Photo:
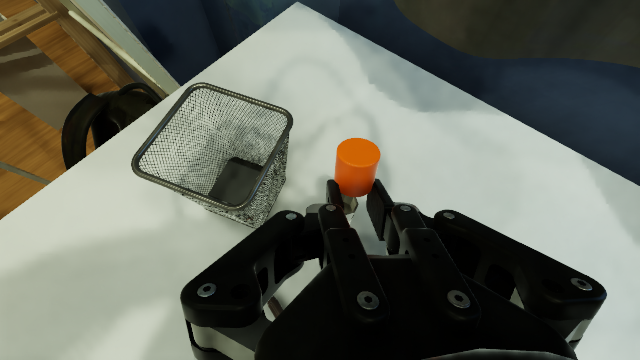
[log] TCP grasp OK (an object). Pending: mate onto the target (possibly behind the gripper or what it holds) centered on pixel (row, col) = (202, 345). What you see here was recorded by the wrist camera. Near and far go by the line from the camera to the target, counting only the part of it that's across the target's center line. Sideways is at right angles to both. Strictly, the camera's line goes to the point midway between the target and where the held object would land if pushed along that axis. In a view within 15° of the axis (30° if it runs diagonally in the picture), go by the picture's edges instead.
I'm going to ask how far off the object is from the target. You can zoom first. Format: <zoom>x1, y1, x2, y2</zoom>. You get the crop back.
<zoom>300, 130, 410, 240</zoom>
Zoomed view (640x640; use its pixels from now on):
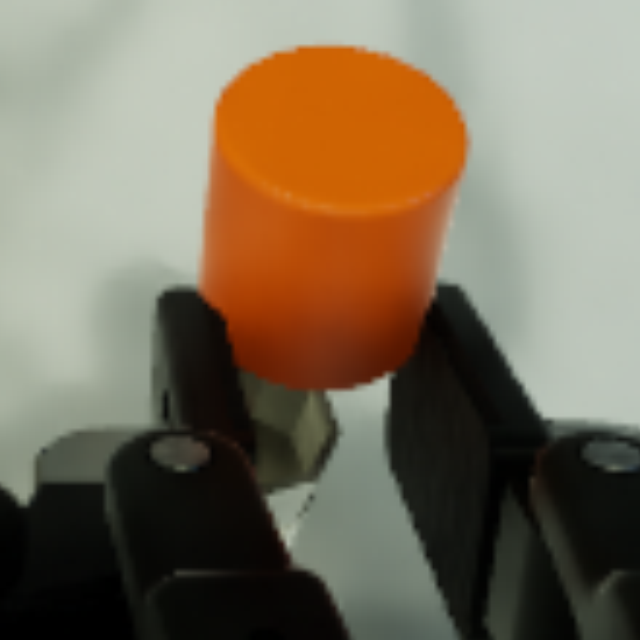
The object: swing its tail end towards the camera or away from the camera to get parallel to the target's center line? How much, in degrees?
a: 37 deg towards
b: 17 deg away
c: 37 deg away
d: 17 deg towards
d
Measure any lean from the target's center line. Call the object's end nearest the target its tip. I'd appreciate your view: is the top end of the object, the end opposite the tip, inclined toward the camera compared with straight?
No
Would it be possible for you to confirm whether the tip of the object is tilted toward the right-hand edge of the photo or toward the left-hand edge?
It is tilted toward the right-hand edge.
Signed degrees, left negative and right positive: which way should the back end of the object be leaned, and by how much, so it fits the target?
+7°
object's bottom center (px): (310, 308)
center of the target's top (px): (267, 423)
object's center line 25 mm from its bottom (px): (339, 132)
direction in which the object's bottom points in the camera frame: [-0.02, 0.68, 0.74]
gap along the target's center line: 38.1 mm
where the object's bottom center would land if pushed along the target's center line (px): (268, 425)
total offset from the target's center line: 0.3 mm
